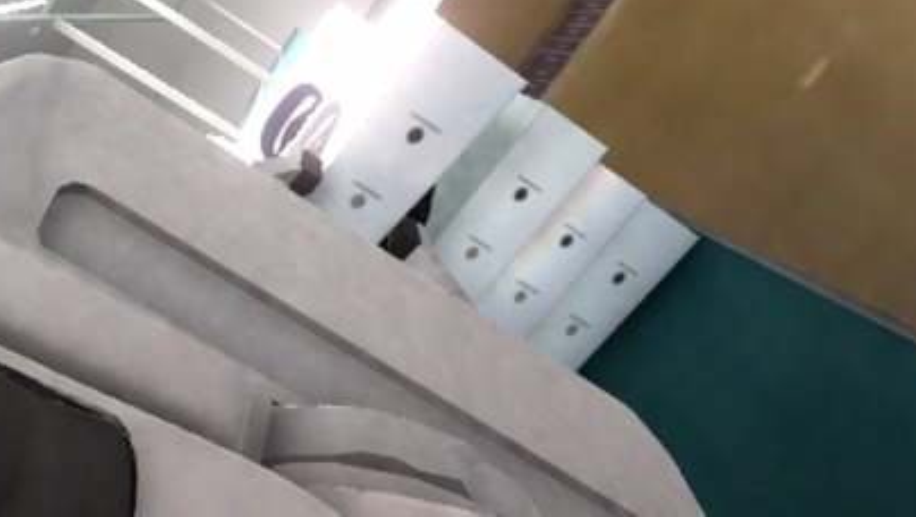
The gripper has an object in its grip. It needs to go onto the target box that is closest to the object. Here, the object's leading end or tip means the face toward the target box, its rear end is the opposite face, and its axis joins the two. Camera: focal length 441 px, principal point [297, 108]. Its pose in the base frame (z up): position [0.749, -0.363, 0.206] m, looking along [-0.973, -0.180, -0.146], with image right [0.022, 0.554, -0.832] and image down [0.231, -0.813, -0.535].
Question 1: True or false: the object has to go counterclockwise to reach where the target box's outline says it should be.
True.
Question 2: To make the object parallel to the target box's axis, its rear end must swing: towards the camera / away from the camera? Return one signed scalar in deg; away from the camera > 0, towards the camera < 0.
0
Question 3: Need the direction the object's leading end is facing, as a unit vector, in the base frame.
[0.00, -0.01, -1.00]
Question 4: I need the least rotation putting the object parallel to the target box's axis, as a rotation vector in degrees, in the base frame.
[0, 0, 0]
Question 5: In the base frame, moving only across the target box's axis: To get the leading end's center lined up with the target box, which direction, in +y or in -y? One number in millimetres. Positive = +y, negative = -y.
-5.0
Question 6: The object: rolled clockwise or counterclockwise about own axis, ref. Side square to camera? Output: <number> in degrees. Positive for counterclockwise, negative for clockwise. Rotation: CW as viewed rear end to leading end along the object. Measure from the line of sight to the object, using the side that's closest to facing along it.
-24
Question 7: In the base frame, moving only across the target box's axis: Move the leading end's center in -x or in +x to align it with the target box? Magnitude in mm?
-x, 17.3 mm
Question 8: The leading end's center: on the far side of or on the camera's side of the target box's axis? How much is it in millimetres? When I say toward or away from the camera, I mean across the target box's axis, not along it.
Unclear from this view: somewhere between 25.0 mm to the camera's side and 14.0 mm to the camera's side. I'd look again from closer, or from another side.
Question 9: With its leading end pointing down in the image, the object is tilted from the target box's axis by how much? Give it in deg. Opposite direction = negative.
0
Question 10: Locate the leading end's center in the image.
[364, 193]
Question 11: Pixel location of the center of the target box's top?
[397, 214]
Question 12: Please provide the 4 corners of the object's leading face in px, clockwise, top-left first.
[458, 33], [528, 82], [259, 371], [278, 251]
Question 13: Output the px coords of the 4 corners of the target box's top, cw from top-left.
[465, 71], [546, 102], [312, 393], [305, 284]
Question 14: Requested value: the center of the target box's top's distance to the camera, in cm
23.5 cm
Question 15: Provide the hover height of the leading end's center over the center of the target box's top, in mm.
27.8 mm
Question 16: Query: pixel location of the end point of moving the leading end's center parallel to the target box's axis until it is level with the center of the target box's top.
[412, 223]
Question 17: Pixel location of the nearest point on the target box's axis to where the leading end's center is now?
[352, 187]
